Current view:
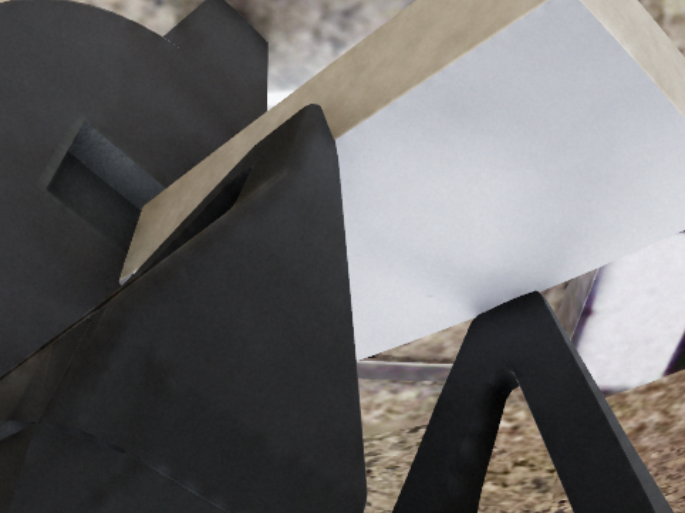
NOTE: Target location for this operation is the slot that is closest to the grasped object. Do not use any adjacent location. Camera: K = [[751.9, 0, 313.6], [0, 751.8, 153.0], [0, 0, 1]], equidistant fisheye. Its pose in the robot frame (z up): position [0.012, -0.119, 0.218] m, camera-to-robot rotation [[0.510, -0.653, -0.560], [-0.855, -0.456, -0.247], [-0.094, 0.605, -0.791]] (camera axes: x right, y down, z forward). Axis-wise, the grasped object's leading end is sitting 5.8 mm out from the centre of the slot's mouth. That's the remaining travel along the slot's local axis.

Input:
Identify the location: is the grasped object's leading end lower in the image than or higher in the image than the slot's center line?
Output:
Lower

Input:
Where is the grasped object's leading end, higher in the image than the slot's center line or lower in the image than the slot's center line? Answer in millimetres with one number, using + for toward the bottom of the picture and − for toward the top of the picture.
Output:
19.2

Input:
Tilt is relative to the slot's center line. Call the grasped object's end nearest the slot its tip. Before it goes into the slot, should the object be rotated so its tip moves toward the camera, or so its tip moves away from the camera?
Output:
It should be rotated so its tip moves toward the camera.

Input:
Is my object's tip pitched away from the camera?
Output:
Yes.

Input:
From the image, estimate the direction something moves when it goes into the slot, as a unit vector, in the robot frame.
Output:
[-0.96, 0.28, 0.00]

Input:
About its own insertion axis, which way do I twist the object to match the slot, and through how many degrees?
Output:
Clockwise, through 7 degrees.

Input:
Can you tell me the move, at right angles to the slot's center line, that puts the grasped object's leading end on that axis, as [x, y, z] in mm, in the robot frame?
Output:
[4.5, 15.3, -10.8]

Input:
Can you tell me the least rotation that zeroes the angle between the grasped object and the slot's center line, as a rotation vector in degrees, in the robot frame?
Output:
[3, 10, -4]

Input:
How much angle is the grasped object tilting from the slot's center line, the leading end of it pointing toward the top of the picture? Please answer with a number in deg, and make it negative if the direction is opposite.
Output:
1

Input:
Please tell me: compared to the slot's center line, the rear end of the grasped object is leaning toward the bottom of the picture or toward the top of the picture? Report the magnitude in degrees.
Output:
1° down

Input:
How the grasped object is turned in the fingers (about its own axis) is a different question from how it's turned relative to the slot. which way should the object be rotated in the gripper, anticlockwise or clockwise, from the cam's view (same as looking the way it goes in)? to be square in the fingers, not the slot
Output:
clockwise

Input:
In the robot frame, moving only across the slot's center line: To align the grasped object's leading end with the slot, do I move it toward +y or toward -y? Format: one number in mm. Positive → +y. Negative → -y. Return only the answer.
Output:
15.3
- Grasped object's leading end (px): [225, 298]
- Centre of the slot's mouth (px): [163, 231]
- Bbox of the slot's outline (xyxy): [45, 120, 260, 340]
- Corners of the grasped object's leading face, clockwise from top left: [139, 210], [316, 308], [306, 378], [115, 284]
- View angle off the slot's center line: 49°
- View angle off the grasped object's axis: 39°
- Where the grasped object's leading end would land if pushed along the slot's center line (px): [207, 308]
